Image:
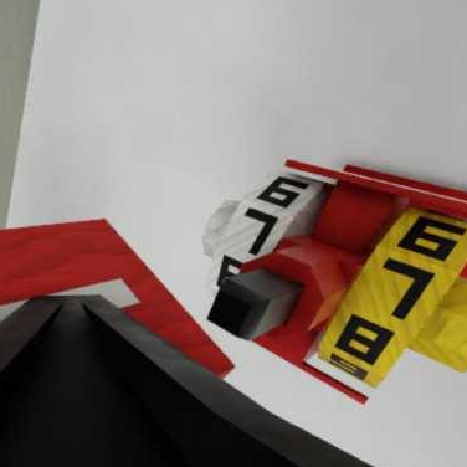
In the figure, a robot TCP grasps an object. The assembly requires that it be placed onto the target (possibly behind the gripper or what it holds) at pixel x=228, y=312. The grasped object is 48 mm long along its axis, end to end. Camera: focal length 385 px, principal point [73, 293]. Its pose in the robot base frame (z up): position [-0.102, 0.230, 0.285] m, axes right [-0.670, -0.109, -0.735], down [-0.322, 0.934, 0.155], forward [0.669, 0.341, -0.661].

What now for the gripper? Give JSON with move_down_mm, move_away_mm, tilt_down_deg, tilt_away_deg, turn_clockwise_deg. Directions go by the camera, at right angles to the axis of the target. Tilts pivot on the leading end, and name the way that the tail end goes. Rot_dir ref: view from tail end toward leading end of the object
{"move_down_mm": 6.1, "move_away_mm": -4.0, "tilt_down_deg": 1, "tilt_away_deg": -7, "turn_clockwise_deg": -13}
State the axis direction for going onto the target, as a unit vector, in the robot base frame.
[0.00, 0.00, -1.00]
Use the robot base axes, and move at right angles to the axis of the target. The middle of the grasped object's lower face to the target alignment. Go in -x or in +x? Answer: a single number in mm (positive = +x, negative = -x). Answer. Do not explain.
-6.9
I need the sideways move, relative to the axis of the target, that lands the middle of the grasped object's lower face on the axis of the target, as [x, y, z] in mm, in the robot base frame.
[-6.9, 2.3, 0.0]
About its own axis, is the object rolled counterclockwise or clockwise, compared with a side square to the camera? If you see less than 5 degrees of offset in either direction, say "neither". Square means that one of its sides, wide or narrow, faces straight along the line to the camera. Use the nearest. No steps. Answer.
counterclockwise
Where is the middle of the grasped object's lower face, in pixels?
[141, 313]
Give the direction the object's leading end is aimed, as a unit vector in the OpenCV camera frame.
[0.81, -0.19, 0.56]
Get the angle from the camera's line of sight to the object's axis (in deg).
47 degrees
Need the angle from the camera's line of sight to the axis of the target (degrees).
28 degrees
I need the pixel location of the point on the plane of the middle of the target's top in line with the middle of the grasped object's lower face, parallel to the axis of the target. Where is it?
[204, 294]
